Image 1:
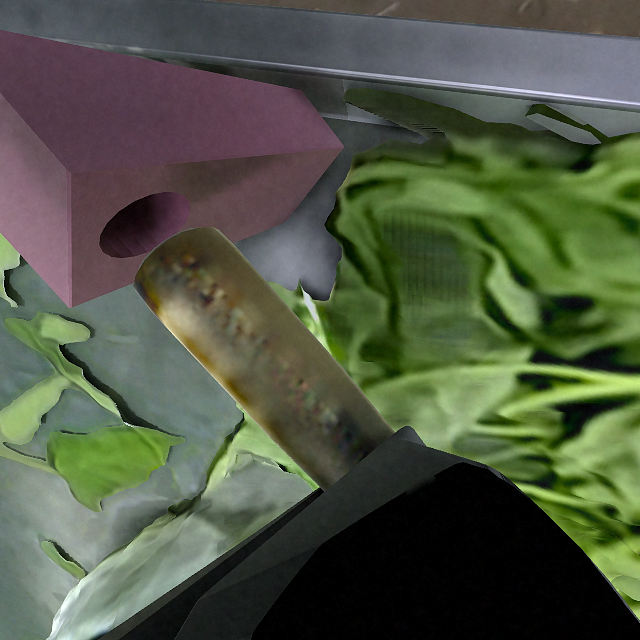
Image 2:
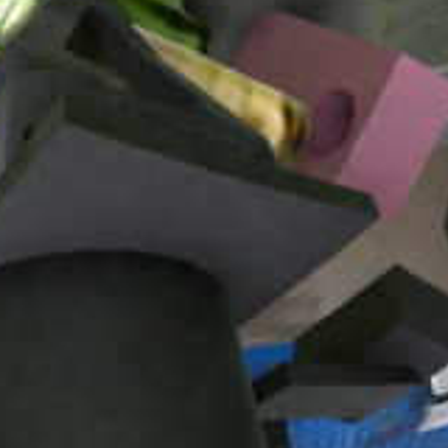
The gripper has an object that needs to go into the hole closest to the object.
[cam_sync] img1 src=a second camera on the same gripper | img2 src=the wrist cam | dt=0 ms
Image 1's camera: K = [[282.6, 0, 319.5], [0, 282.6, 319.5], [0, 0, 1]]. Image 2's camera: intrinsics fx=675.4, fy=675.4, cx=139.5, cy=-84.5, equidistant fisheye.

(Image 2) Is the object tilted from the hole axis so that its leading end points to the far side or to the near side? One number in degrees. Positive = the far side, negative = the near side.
-1

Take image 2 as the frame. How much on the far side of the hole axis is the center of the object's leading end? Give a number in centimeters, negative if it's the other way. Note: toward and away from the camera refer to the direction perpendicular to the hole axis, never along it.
-0.52

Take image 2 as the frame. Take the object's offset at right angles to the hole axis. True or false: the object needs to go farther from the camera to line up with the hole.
True
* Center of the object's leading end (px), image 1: (175, 255)
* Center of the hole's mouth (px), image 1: (149, 227)
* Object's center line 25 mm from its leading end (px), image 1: (242, 329)
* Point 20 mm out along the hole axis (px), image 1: (195, 281)
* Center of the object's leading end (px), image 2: (290, 138)
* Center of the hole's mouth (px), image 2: (328, 123)
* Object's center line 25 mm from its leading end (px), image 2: (229, 112)
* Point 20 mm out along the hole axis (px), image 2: (285, 103)
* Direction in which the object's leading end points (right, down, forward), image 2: [0.87, 0.46, 0.19]
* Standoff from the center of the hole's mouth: 1.51 cm
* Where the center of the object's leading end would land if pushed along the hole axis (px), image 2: (323, 153)
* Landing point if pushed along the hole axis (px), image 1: (133, 207)
